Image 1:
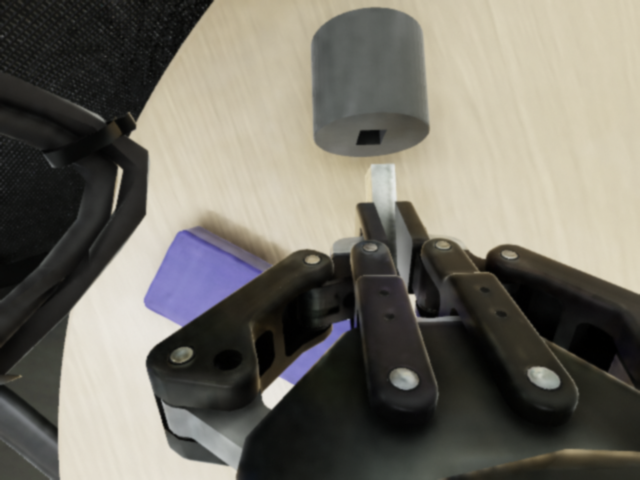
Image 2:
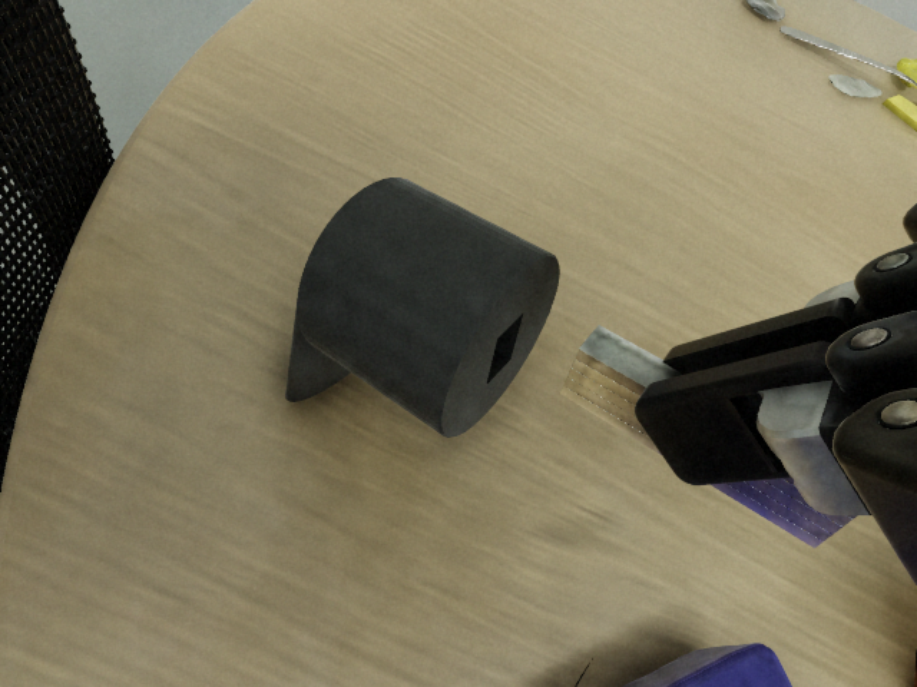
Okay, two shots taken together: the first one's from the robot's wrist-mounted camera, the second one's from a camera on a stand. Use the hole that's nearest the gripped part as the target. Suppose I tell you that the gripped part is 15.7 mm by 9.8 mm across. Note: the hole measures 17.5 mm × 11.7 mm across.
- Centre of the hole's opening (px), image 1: (370, 137)
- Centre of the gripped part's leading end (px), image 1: (379, 169)
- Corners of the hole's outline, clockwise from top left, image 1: (360, 130), (387, 129), (380, 144), (355, 145)
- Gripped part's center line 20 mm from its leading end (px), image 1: (381, 214)
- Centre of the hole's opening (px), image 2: (504, 349)
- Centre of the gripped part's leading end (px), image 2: (577, 359)
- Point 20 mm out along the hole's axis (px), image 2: (574, 391)
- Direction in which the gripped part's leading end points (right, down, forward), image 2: [-0.80, -0.49, 0.34]
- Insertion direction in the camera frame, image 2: [-0.80, -0.49, 0.34]
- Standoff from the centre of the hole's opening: 17.5 mm
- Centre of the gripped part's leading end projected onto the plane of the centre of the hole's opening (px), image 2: (514, 322)
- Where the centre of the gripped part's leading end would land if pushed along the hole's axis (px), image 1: (377, 130)
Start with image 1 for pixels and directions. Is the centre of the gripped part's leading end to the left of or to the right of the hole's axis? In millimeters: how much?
Right, 3.0 mm
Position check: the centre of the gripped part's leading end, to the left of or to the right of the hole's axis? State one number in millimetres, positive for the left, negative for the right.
-3.0
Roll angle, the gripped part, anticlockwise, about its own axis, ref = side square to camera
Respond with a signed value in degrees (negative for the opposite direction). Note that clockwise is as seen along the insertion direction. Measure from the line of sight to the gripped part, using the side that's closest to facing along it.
-12
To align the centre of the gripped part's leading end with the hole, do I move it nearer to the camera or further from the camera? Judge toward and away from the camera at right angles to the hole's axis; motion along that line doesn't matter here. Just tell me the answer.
Further
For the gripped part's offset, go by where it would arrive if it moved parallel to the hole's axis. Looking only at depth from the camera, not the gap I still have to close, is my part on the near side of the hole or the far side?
It's on the near side.
